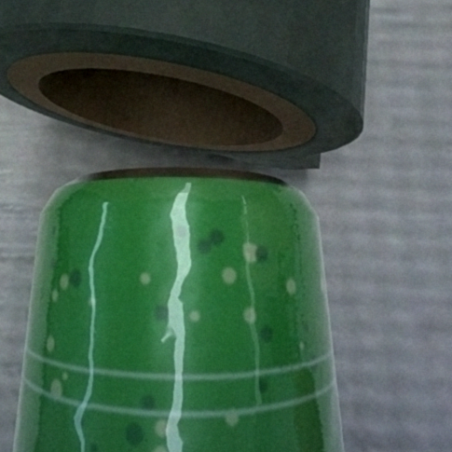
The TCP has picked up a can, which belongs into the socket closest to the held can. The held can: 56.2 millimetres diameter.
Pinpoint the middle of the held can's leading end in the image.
(178, 187)
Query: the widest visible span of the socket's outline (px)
248 px
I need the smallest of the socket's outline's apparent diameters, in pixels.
62 px
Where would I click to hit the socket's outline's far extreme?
(158, 138)
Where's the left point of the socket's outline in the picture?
(42, 94)
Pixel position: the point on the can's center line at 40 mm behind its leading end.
(177, 406)
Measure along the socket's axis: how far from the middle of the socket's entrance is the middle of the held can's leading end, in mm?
17.4 mm
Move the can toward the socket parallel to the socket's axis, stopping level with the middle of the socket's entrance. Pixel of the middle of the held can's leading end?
(191, 111)
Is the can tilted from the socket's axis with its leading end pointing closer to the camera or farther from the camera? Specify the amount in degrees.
Farther, 4°
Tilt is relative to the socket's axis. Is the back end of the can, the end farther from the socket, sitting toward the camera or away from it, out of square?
Toward the camera
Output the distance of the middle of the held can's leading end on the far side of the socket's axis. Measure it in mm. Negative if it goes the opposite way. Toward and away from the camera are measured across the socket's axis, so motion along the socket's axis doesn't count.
-9.5
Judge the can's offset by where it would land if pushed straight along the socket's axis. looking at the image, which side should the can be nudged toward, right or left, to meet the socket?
left
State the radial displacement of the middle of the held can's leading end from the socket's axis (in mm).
12.0 mm
